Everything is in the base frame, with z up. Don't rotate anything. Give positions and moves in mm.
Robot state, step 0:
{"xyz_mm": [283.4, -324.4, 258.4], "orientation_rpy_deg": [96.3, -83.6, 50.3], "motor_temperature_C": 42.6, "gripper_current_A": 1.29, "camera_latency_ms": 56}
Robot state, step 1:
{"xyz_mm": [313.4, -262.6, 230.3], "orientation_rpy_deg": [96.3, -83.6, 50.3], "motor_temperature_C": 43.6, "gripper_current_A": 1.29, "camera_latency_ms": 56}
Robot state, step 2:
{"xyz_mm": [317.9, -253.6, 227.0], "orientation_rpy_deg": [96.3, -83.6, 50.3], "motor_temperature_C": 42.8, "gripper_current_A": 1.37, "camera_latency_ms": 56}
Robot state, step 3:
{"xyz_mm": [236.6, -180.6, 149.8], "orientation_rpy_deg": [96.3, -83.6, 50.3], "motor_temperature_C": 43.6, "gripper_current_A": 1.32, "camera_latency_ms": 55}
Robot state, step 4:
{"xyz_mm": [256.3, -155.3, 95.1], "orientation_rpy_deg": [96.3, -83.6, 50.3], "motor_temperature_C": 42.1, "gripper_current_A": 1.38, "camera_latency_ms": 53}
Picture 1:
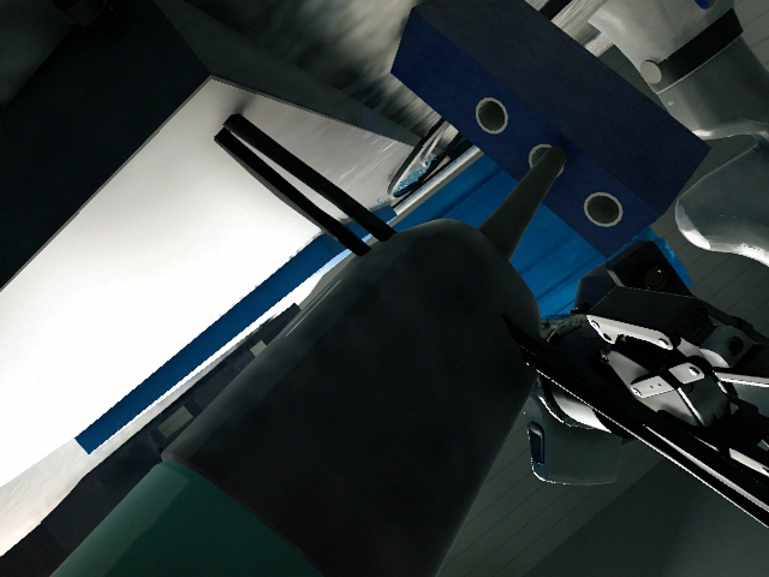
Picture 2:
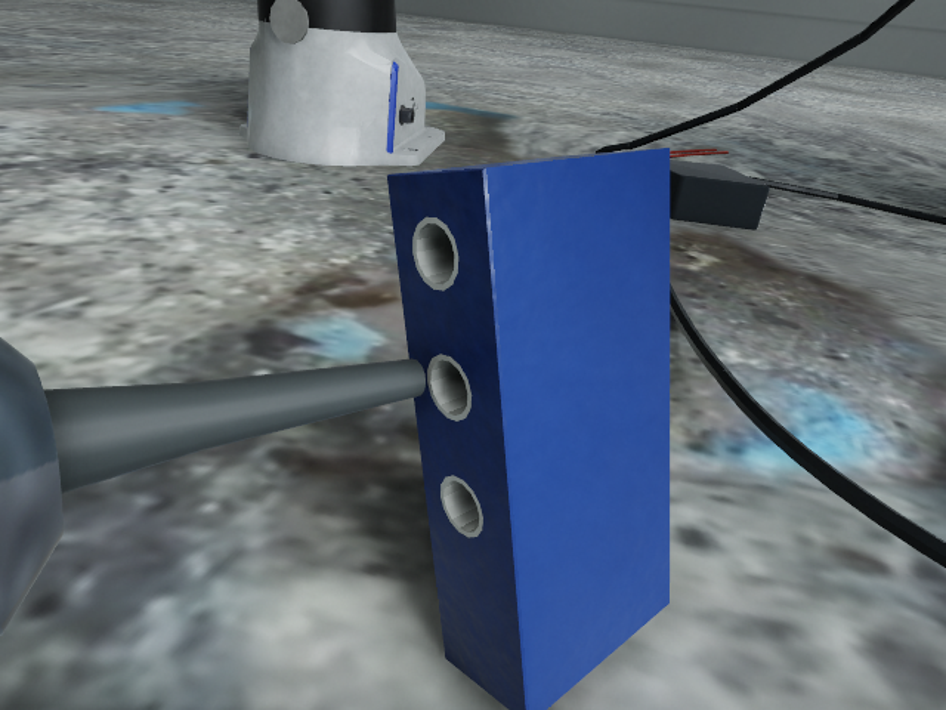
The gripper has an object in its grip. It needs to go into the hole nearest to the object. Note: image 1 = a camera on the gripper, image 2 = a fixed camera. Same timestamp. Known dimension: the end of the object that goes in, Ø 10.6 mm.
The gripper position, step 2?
[317.9, -253.6, 227.0]
